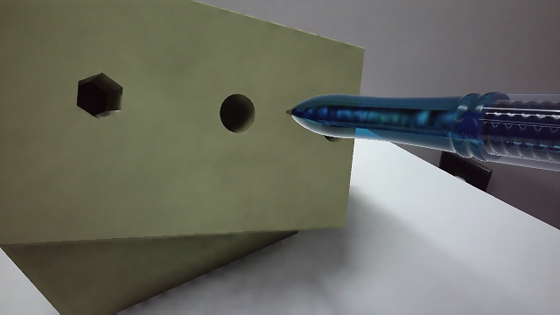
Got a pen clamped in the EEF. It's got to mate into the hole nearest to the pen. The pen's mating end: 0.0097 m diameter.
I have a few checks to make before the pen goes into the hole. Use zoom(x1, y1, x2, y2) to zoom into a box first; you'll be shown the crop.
zoom(180, 0, 360, 180)
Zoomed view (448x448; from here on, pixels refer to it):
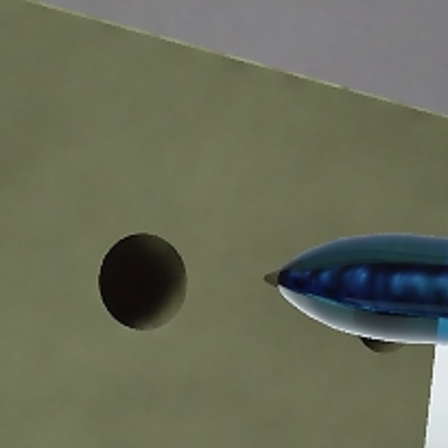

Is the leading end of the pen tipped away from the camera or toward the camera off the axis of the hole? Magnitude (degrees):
Toward, 1.7°

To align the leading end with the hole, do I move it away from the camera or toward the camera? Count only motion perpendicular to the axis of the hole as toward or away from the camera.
Toward

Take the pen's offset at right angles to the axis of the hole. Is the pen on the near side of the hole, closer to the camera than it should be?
No
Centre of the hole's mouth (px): (144,282)
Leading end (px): (264,277)
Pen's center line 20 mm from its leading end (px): (387,287)
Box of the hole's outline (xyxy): [99, 233, 187, 330]
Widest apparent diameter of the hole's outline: 97 px
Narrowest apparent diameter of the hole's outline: 88 px
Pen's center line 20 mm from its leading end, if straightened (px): (382,277)
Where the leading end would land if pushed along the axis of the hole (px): (154,278)
